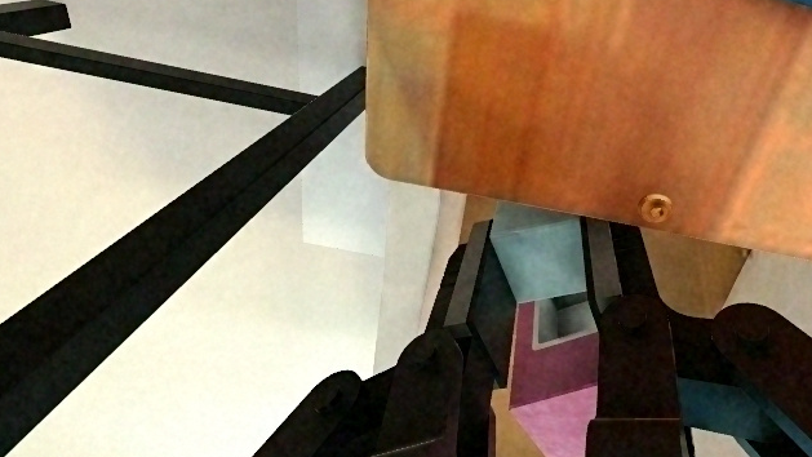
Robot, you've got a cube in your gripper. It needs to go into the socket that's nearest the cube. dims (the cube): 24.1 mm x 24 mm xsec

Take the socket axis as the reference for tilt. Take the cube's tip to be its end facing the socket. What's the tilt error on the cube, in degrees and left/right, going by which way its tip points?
9° left
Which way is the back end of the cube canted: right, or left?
It's canted right.
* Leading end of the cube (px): (558, 267)
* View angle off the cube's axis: 50°
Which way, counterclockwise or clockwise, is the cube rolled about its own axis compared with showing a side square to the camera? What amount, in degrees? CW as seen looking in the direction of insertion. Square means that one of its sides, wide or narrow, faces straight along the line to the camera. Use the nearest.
Clockwise, 13°
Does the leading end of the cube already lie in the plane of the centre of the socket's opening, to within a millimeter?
No
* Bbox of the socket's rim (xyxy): [537, 261, 615, 344]
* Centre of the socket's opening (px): (574, 300)
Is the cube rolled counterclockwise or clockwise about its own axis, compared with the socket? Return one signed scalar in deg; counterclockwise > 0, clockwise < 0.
0
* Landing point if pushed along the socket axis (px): (585, 312)
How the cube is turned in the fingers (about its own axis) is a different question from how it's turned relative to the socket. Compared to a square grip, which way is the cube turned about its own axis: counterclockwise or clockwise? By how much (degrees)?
0°
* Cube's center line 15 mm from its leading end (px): (544, 227)
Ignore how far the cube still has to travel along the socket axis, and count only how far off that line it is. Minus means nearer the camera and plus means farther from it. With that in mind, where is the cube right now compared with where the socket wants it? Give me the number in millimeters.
-7.1 mm
